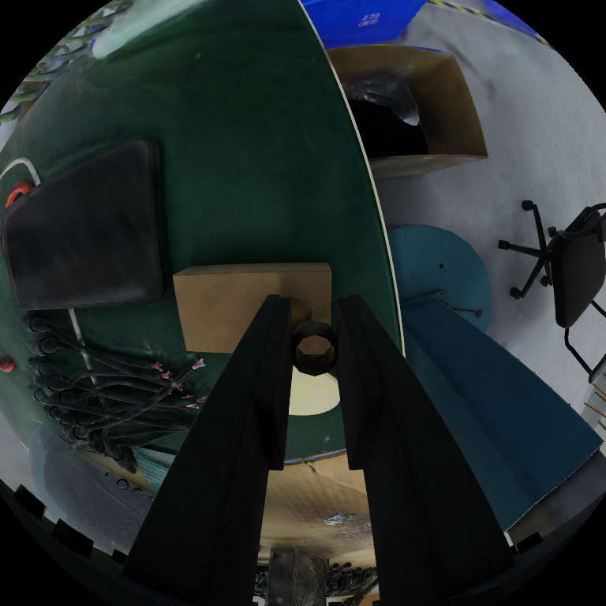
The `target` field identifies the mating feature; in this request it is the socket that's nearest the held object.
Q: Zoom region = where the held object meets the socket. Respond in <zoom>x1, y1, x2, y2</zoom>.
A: <zoom>240, 270, 390, 420</zoom>
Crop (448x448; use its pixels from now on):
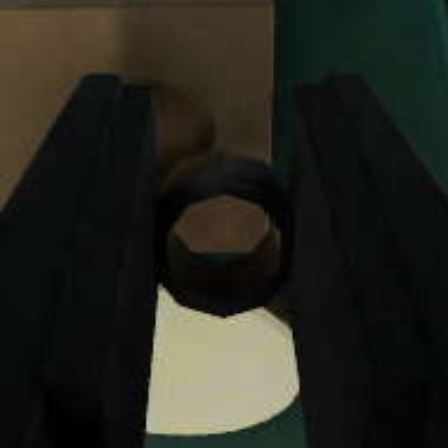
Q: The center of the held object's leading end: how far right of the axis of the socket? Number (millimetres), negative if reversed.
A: +8.9
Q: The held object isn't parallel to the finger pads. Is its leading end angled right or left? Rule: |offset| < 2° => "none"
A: none
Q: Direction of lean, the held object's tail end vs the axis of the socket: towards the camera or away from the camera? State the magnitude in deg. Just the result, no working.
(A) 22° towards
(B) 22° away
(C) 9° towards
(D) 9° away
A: C
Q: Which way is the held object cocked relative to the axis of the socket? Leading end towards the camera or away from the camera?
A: away
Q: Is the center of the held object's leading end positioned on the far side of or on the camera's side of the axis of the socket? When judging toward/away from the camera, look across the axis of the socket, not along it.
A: far side
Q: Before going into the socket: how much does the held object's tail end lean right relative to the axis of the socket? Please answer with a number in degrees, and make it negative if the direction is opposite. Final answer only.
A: -1
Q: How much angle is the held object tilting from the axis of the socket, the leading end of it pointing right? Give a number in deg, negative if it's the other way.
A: +1
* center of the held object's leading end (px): [222, 214]
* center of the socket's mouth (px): [147, 143]
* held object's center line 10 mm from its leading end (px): [223, 247]
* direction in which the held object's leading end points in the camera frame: [0.03, -0.17, 0.98]
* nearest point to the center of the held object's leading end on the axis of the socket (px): [140, 186]
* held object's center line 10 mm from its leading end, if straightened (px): [225, 262]
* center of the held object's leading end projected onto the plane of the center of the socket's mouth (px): [219, 168]
